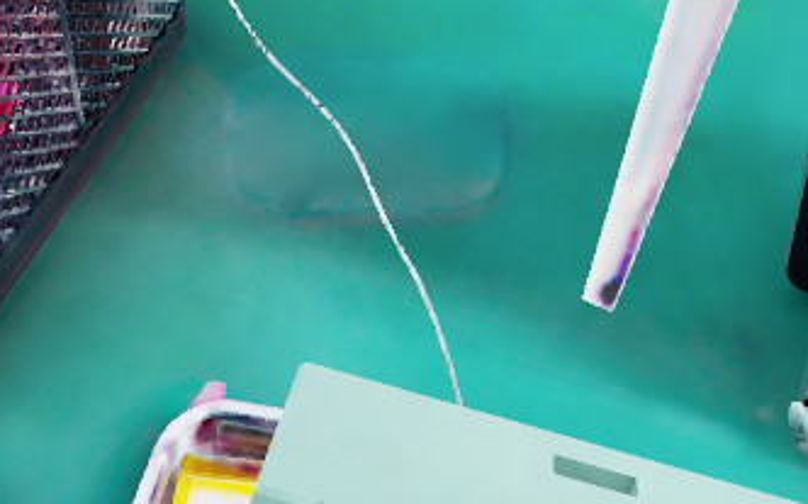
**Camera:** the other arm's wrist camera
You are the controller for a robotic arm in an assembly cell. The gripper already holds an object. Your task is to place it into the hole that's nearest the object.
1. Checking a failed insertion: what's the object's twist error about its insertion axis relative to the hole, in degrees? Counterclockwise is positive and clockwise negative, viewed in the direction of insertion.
-16°
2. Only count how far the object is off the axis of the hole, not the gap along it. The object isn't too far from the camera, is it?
Yes, it is.
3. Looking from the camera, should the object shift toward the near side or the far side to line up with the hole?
Near side
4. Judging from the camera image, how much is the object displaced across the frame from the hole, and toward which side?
4.1 mm toward the left
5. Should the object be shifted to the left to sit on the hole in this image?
No
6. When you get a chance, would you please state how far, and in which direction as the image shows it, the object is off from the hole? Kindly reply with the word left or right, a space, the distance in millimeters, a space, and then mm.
left 4.1 mm
